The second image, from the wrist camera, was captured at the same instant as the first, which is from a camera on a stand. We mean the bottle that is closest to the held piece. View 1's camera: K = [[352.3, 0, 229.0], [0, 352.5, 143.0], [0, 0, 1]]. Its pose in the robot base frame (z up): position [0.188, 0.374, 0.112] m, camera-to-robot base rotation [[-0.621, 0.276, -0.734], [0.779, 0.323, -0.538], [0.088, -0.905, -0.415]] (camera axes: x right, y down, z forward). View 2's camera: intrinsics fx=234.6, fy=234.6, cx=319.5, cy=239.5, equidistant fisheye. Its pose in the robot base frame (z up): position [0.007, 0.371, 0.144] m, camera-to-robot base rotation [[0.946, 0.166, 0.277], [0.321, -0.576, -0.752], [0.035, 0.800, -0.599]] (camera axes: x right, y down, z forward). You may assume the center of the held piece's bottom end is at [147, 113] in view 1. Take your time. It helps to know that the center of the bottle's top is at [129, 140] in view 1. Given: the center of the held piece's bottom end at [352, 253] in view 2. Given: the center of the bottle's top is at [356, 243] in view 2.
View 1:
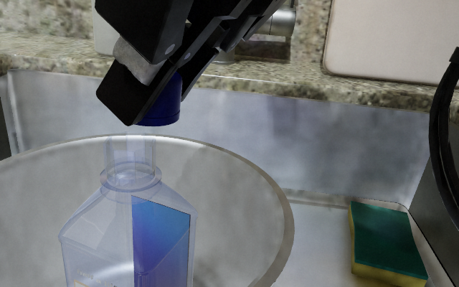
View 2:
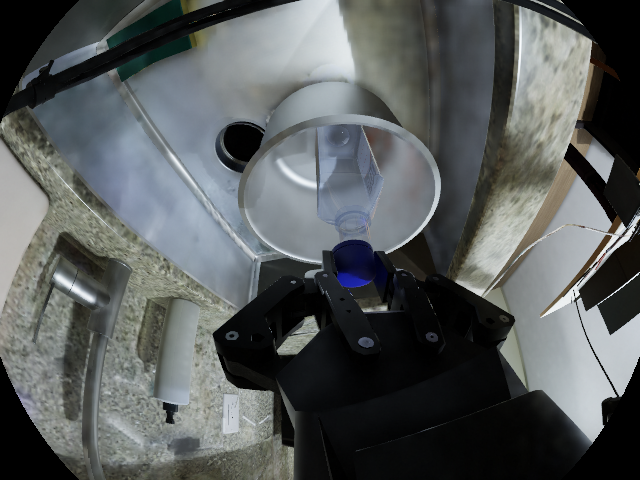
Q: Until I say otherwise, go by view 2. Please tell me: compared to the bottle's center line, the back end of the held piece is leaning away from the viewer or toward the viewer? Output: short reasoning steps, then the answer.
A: Leading end at [352, 253]
20 mm back along its center line: [354, 276]
If it were straight, that would be at [355, 276]
The difference has a component of 0.8 px toward the viewer
At about 0.65 px/mm, that's 0.8 / 0.65 = 1.2 mm
Its back end leans asin(1.2 / 20) = 3° that way, so its leading end points away from the viewer
So: toward

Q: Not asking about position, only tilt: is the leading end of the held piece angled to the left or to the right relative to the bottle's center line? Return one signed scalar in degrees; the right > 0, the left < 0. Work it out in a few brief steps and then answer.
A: Leading end at [352, 253]
20 mm back along its center line: [354, 276]
If it were straight, that would be at [355, 276]
The difference has a component of 0.0 px to the left
At about 1.43 px/mm, that's 0.0 / 1.43 = 0.0 mm
Its back end leans asin(0.0 / 20) = 0° that way
So: 0

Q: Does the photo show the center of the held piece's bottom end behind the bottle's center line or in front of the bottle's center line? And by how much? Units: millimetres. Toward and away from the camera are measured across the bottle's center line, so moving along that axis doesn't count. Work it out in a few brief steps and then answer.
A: View 2: leading end at [352, 253], bottle at [356, 243]
View 1: leading end at [147, 113], bottle at [129, 140]
Let g be the gap along the axis, d the offset away from view 2's camera, and s the offset to the right in view 2
s ≈ -4.2 mm
In view 2 it looks 7.0 mm out along the axis: 0.82 g + 0.58 d + 0.01 s = 7.0
In view 1 it looks 9.1 mm across the axis (right is positive): -0.92 d - 0.4 s = 9.1
Solving: g = 14.3 mm, d = -8.1 mm
So: in front, 8.1 mm
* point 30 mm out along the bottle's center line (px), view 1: [128, 83]
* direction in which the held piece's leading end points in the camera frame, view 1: [-0.15, 0.89, 0.42]
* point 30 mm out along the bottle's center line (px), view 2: [360, 275]
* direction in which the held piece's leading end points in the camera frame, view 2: [-0.02, -0.76, 0.65]
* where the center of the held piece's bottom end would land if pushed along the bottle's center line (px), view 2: [349, 237]
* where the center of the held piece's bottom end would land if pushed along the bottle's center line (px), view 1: [148, 139]
